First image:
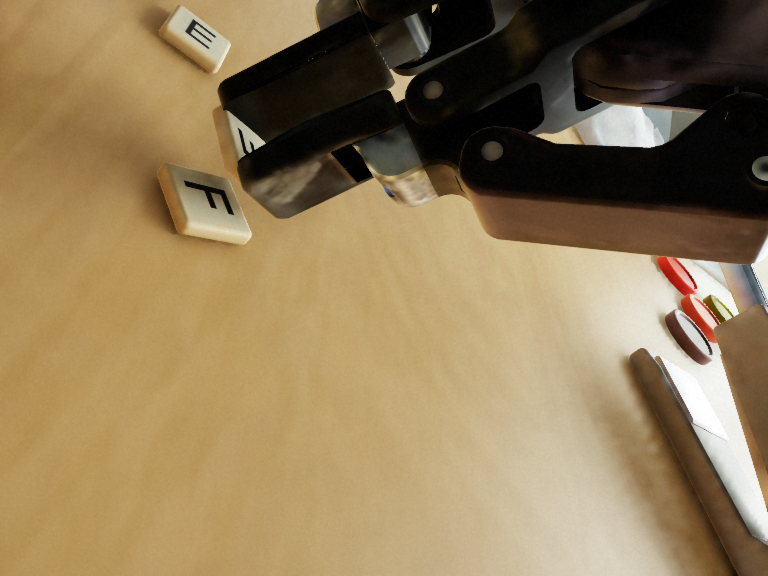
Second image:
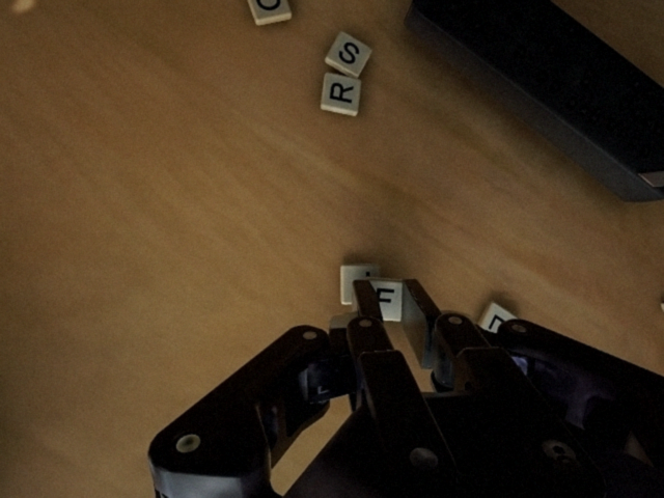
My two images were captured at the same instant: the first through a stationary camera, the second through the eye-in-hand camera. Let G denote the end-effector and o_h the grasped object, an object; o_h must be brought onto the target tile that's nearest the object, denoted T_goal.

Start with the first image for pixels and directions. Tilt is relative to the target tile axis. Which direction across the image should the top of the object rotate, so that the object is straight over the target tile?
Left
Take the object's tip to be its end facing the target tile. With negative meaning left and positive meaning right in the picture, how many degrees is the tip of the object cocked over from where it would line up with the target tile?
-20°
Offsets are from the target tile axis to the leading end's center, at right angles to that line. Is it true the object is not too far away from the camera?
No
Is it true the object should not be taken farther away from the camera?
Yes
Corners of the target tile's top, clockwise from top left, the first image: (162, 158), (230, 177), (255, 236), (185, 223)
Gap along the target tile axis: 7.1 mm
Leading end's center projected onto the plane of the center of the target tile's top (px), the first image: (222, 180)
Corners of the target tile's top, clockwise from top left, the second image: (341, 263), (380, 263), (381, 303), (342, 304)
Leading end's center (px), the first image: (239, 159)
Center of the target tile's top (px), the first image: (209, 198)
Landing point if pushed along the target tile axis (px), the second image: (377, 297)
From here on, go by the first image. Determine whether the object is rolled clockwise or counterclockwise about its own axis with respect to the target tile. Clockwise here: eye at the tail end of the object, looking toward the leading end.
Clockwise
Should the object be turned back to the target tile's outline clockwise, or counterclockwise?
counterclockwise
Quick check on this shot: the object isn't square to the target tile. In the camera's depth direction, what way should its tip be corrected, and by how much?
Away from the camera, 9°
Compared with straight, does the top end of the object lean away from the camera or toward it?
away
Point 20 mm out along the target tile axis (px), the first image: (259, 137)
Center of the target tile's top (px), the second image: (361, 283)
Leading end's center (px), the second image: (382, 297)
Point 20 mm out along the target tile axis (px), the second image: (374, 281)
